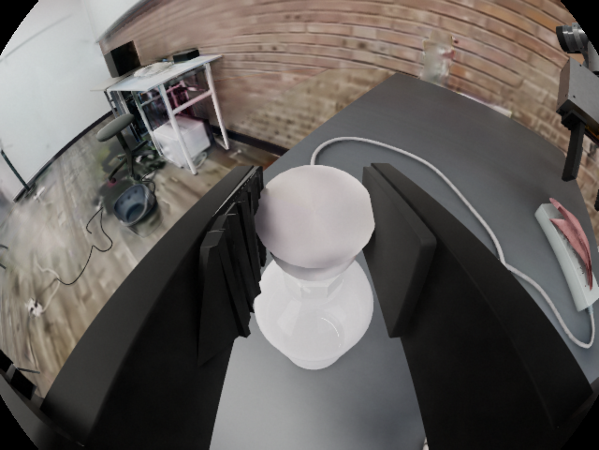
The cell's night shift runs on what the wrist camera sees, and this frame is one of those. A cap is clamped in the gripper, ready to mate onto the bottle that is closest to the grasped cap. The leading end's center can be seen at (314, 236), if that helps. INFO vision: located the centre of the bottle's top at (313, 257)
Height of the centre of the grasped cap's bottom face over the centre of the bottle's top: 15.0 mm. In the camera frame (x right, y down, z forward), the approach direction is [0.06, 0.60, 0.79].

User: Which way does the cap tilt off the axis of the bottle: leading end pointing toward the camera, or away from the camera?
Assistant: away
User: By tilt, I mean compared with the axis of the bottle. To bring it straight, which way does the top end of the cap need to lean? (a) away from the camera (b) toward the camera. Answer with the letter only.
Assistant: a
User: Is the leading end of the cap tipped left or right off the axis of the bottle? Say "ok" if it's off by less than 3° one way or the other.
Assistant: ok
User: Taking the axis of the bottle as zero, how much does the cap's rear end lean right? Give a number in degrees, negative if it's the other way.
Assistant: +1
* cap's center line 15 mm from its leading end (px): (314, 212)
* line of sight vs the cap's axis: 27°
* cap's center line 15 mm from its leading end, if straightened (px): (313, 207)
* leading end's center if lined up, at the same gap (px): (313, 236)
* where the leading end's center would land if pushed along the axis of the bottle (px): (314, 258)
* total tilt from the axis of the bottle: 7°
